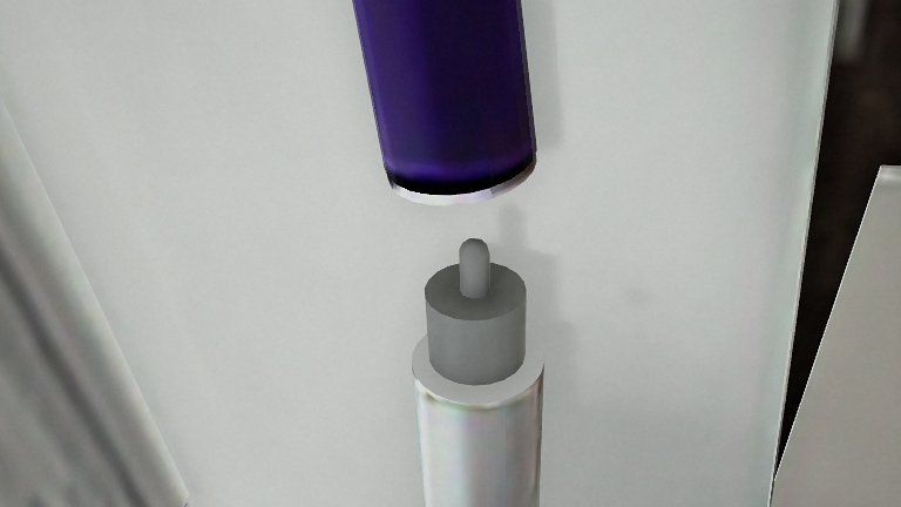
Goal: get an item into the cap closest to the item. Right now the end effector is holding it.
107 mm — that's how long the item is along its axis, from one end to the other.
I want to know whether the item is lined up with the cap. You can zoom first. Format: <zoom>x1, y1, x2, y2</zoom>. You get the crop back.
<zoom>260, 7, 760, 507</zoom>
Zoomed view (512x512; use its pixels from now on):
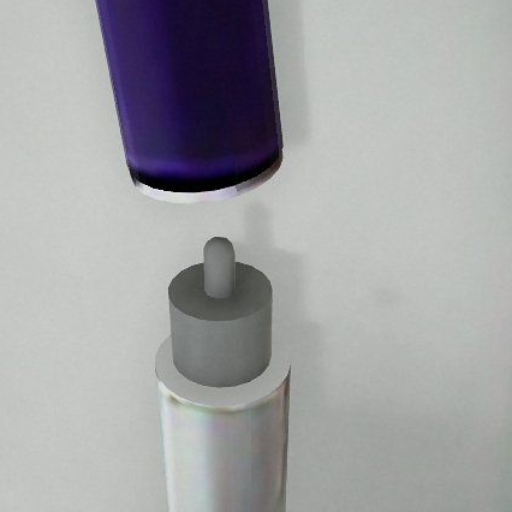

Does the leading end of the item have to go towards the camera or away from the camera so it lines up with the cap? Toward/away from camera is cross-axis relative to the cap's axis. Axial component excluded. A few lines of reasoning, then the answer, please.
Leading end at [218, 238], cap at [205, 162]
Gap along the axis ≈ 6.6 mm
Pushed straight in, it lands at [208, 172]
Its miss has a component of 10.7 px towards the camera
Scale that way ≈ 6.0 px/mm
Offset = 10.7 / 6.0 = 1.8 mm
Answer: away

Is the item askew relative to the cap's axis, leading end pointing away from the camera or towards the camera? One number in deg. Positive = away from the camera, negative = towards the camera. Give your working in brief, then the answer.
Leading end at [218, 238]
30 mm back along its center line: [224, 481]
If it were straight, that would be at [252, 470]
The difference has a component of 7.3 px towards the camera
At about 7.51 px/mm, that's 7.3 / 7.51 = 1.0 mm
Its tail end leans asin(1.0 / 30) = 2° that way, so its leading end points away from the camera
Answer: 2

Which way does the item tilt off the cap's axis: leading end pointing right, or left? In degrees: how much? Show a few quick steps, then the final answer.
Leading end at [218, 238]
30 mm back along its center line: [224, 481]
If it were straight, that would be at [252, 470]
The difference has a component of 28.6 px left
At about 9.5 px/mm, that's 28.6 / 9.5 = 3.0 mm
Its tail end leans asin(3.0 / 30) = 6° that way, so its leading end points right
Answer: right, 6 degrees

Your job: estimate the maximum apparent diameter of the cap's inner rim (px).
128 px

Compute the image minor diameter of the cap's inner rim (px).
63 px

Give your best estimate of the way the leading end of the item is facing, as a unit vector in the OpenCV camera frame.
[-0.04, -0.84, -0.54]

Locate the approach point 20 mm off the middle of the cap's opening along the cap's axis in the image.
[232, 342]

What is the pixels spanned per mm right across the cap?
12.1

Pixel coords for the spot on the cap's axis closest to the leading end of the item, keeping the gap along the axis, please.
[215, 227]
